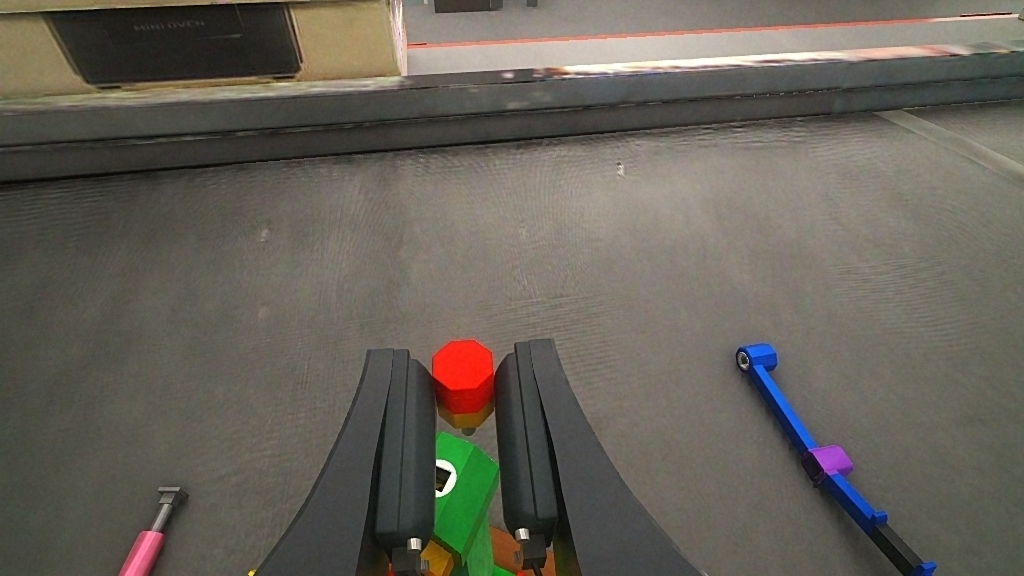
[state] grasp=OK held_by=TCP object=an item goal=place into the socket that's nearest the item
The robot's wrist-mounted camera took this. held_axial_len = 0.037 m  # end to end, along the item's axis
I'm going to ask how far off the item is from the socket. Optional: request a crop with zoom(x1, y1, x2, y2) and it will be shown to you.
zoom(370, 330, 560, 520)
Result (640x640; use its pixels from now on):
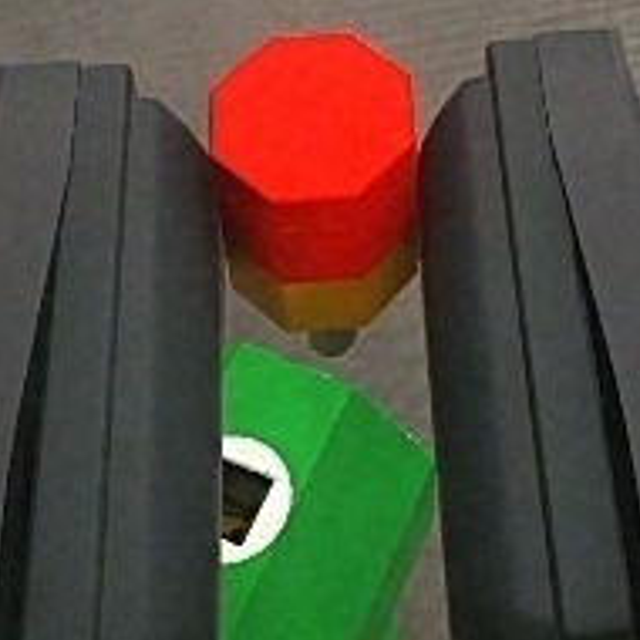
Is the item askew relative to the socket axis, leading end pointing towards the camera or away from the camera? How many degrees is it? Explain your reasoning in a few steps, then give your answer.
If it were straight, the item would be seen about 29° from end-on
It's seen about 28° from end-on
Its tail end leans 29 - 28 = 1° towards the camera, so its leading end points away from the camera
So: 1° away
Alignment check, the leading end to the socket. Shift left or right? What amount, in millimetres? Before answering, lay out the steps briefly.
Leading end at [332, 341], socket at [226, 498]
Gap along the axis ≈ 19.4 mm
Pushed straight in, it lands at [343, 436]
Its miss has a component of 125.5 px right
Scale that way ≈ 10.0 px/mm
Offset = 125.5 / 10.0 = 12.6 mm
So: 12.6 mm left
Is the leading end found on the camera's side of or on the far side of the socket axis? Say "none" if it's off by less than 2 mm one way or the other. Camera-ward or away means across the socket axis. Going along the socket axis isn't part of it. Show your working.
Leading end at [332, 341], socket at [226, 498]
Gap along the axis ≈ 19.4 mm
Pushed straight in, it lands at [343, 436]
Its miss has a component of 33.2 px away from the camera
Scale that way ≈ 9.35 px/mm
Offset = 33.2 / 9.35 = 3.6 mm
So: Far side
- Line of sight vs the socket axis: 25°
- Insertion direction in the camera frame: [-0.01, 0.72, 0.70]
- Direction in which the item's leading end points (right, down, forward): [-0.02, 0.70, 0.71]
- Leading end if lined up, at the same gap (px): [204, 405]
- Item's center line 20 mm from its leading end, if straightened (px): [318, 224]
